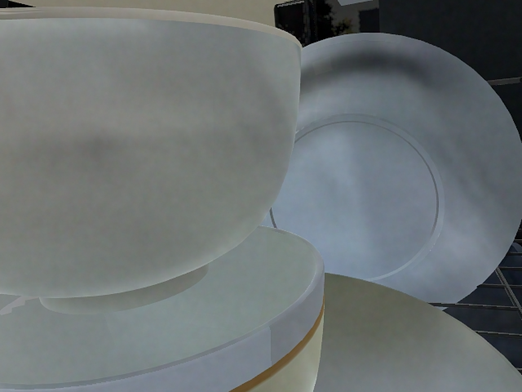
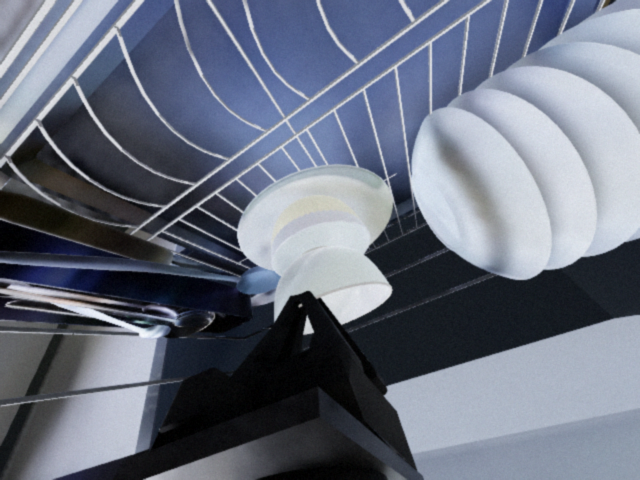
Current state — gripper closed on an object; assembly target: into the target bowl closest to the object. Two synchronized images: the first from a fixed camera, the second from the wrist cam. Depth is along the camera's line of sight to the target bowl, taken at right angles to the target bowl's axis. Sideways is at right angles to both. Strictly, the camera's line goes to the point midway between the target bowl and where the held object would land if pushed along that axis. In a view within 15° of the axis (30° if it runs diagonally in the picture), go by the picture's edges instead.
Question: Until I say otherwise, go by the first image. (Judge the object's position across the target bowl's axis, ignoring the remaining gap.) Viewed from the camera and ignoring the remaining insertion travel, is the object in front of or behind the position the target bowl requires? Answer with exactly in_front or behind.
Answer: in_front

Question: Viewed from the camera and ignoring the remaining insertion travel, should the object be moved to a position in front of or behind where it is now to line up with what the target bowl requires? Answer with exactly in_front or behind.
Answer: behind

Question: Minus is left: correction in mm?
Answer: 5.5 mm
